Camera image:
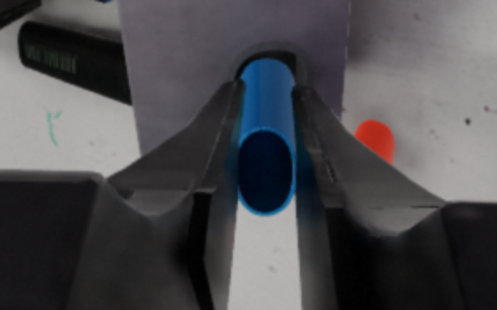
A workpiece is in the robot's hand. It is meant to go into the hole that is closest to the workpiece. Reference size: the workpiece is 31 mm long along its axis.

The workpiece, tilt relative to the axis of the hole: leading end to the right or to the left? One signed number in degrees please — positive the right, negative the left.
+9
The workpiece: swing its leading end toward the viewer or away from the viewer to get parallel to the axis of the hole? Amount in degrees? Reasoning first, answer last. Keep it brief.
Leading end at (267, 100)
30 mm back along its center line: (264, 171)
If it were straight, that would be at (289, 182)
The difference has a component of 14.3 px toward the viewer
At about 2.94 px/mm, that's 14.3 / 2.94 = 4.9 mm
Its back end leans asin(4.9 / 30) = 9° that way, so its leading end points away from the viewer
Answer: toward, 9°
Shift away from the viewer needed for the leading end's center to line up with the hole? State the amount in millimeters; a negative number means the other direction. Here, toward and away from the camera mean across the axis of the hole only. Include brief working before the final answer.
Leading end at (267, 100), hole at (270, 96)
Gap along the axis ≈ 3.5 mm
Pushed straight in, it lands at (265, 92)
Its miss has a component of 5.4 px toward the viewer
Scale that way ≈ 2.65 px/mm
Offset = 5.4 / 2.65 = 2.0 mm
Answer: +2.0
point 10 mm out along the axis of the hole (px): (276, 120)
